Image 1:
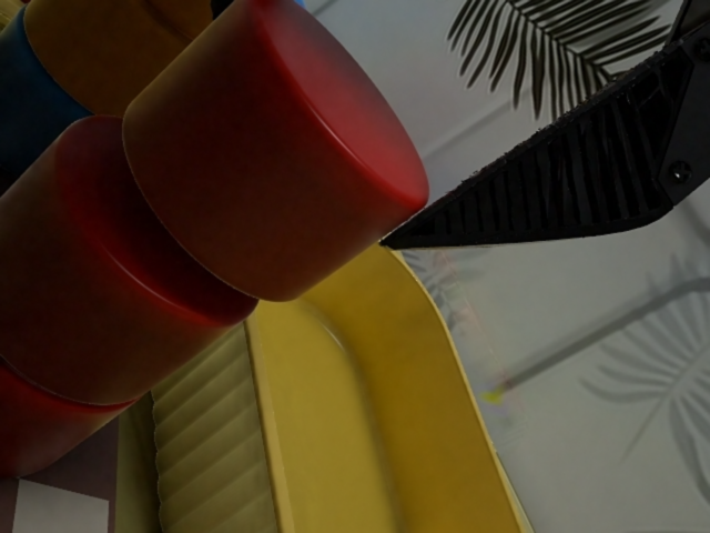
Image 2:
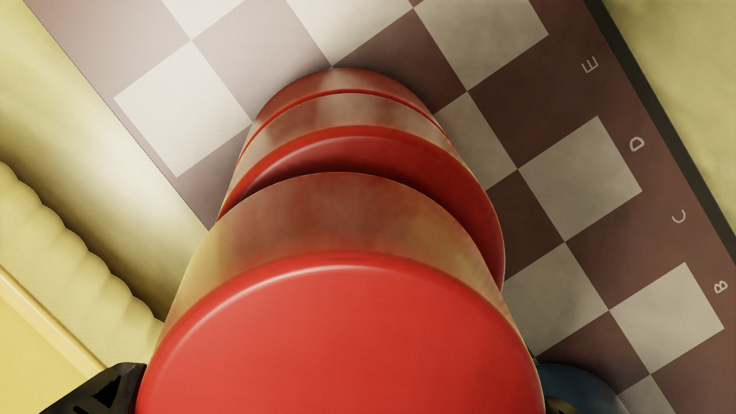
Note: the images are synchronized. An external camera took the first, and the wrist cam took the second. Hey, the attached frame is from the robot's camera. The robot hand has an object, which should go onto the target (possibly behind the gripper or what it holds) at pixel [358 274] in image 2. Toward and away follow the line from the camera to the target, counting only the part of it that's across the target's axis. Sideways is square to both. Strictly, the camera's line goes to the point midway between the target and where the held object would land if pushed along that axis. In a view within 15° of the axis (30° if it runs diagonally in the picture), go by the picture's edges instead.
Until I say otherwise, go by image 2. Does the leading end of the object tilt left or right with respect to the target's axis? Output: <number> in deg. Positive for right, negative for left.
1
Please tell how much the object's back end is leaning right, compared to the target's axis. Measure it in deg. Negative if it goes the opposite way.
-1
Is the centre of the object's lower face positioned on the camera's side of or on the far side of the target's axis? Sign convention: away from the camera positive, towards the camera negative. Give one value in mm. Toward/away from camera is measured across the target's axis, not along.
4.4
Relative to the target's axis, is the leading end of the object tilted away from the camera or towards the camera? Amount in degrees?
Towards, 1 degree
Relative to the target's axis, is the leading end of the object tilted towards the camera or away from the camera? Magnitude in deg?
Towards, 1 degree
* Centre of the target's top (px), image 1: (174, 213)
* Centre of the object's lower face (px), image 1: (221, 199)
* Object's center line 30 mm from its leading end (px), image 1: (324, 113)
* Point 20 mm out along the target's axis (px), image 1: (238, 157)
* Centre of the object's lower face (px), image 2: (337, 319)
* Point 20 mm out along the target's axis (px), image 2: (365, 323)
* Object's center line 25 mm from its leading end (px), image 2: (340, 398)
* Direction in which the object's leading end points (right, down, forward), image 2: [-0.05, -0.33, 0.94]
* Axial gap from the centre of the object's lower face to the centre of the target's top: 8.3 mm
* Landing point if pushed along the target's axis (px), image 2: (336, 299)
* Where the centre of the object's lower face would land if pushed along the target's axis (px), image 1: (196, 221)
